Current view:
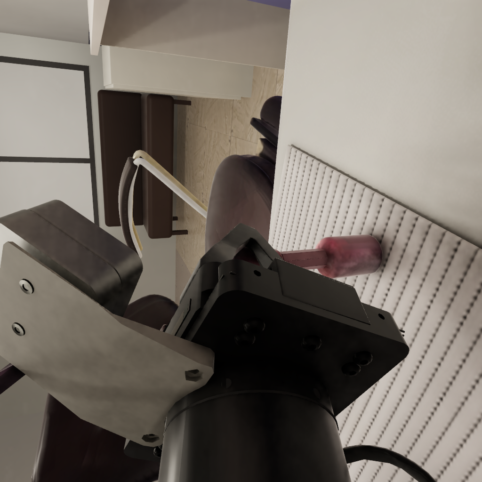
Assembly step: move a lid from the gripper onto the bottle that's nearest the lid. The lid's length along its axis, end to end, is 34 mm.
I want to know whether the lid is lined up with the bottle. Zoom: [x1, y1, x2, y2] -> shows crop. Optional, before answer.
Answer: [200, 220, 300, 320]
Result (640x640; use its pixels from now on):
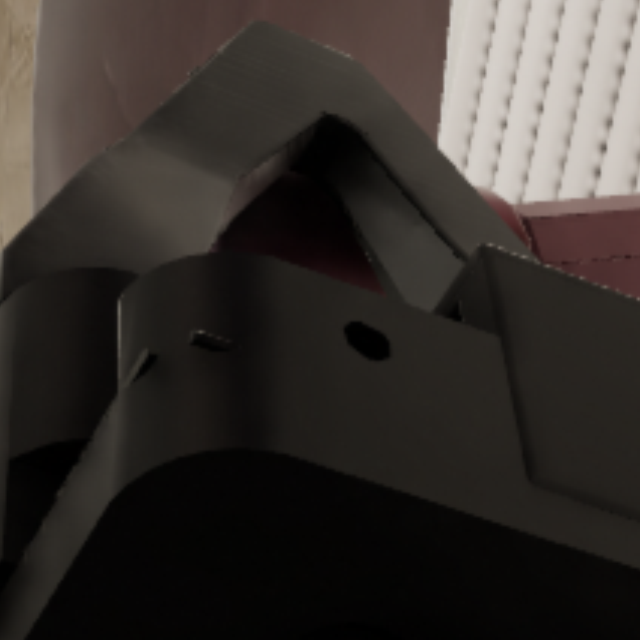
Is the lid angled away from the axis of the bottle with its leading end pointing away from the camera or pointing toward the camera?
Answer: away
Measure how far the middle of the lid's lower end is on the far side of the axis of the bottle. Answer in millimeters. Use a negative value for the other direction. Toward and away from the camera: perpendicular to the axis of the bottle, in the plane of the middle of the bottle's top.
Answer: -0.2
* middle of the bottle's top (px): (511, 270)
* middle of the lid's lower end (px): (480, 274)
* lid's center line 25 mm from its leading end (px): (255, 250)
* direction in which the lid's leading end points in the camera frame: [0.83, 0.12, 0.55]
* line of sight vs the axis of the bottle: 62 degrees
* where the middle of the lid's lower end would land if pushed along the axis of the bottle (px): (512, 270)
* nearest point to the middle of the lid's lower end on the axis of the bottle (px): (479, 273)
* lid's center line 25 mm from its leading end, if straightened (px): (228, 298)
